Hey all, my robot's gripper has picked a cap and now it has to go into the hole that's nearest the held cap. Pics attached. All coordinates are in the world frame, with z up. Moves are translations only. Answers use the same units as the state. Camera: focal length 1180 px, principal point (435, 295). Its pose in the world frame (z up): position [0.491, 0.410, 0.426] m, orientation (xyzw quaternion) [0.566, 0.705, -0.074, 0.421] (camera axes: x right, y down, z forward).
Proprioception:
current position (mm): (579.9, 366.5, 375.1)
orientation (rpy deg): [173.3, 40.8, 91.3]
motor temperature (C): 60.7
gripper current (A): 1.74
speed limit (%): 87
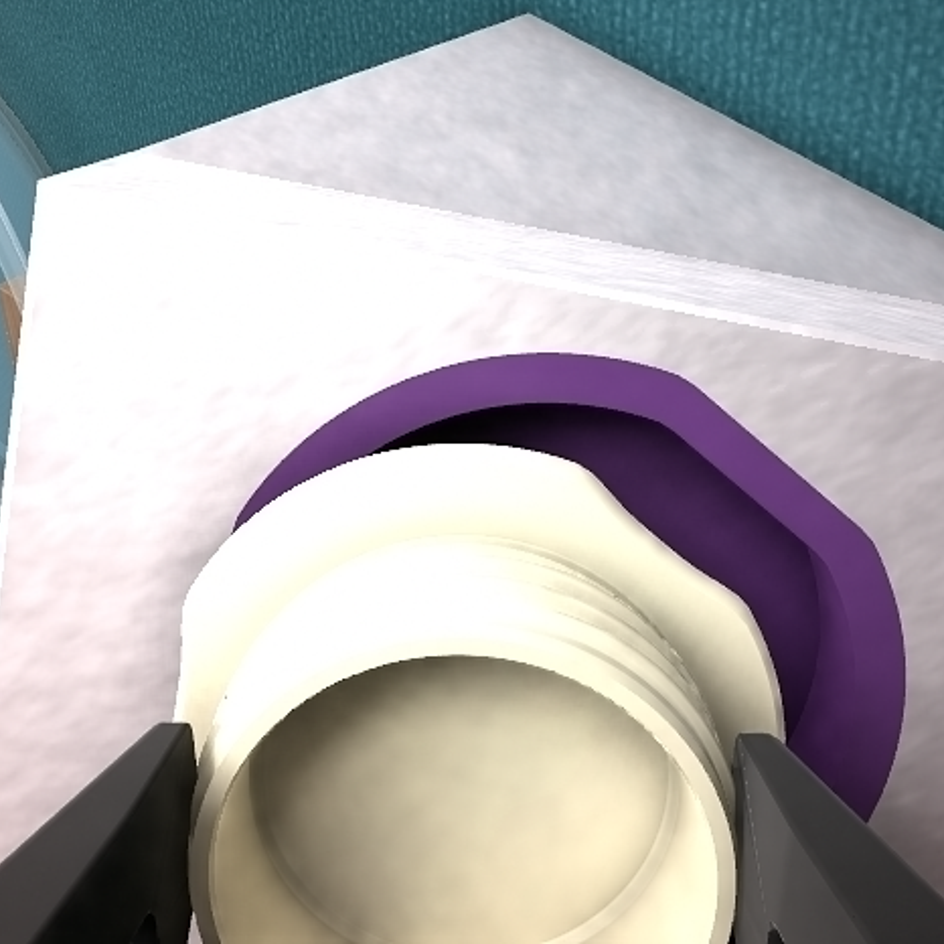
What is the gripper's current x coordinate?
579.9 mm
